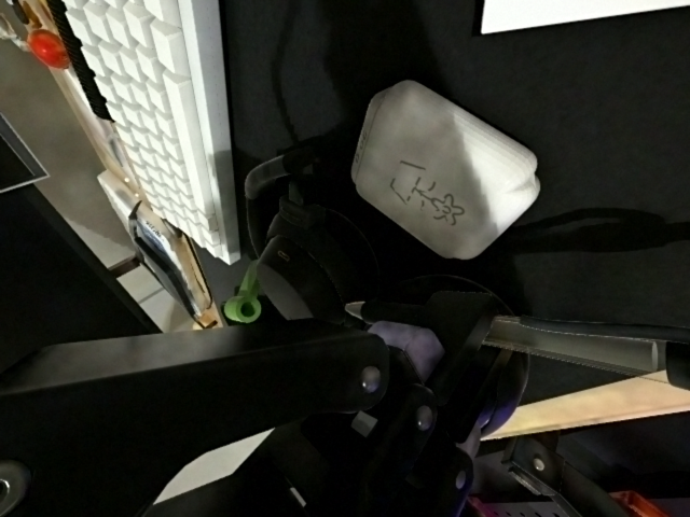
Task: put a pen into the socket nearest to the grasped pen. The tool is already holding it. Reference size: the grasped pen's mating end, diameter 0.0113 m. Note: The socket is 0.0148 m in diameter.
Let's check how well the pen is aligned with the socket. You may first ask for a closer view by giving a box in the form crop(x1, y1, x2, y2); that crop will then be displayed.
crop(200, 140, 450, 390)
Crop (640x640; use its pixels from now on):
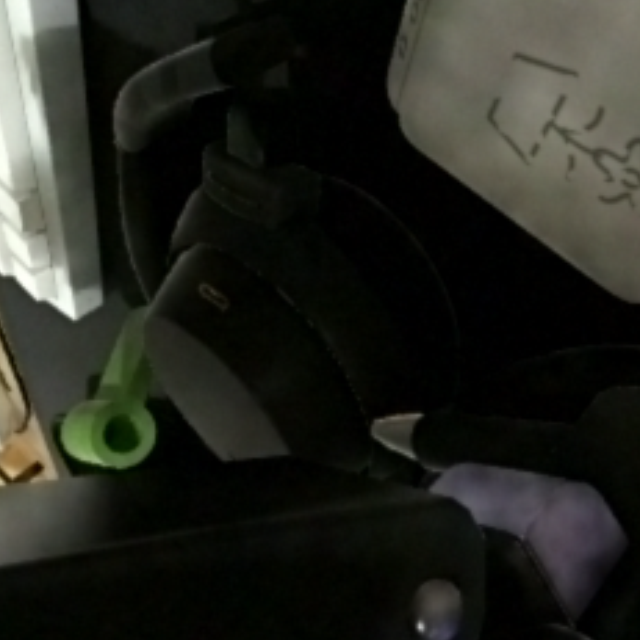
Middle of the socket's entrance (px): (123, 433)
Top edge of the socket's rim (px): (126, 413)
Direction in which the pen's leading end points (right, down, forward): [-0.58, 0.04, 0.81]
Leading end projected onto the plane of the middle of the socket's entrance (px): (126, 416)
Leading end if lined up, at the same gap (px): (374, 461)
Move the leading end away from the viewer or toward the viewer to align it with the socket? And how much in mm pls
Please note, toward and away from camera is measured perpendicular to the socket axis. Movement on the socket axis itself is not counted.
0 mm
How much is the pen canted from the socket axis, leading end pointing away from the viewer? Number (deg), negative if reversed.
1
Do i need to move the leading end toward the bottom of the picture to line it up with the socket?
Yes
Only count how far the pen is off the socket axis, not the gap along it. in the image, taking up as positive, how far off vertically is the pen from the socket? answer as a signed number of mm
+6 mm
